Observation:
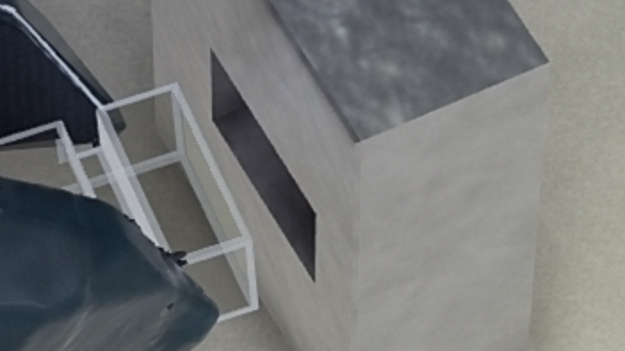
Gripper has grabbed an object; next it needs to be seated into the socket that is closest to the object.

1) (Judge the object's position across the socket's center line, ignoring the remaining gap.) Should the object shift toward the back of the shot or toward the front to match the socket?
Toward the front
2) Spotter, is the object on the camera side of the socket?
No
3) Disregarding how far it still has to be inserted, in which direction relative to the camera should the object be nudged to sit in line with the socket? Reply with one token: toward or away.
toward
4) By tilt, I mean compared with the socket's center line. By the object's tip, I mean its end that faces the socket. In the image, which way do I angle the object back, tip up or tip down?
Tip up
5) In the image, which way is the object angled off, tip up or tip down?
Tip down
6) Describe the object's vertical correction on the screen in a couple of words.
Move it up
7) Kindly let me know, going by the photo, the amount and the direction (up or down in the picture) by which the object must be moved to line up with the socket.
Up, 1 mm
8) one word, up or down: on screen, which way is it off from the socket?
down
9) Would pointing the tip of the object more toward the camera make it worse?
Yes
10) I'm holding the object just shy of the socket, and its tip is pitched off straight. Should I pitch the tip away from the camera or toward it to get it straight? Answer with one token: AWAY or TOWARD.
AWAY
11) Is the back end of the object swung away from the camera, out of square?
Yes
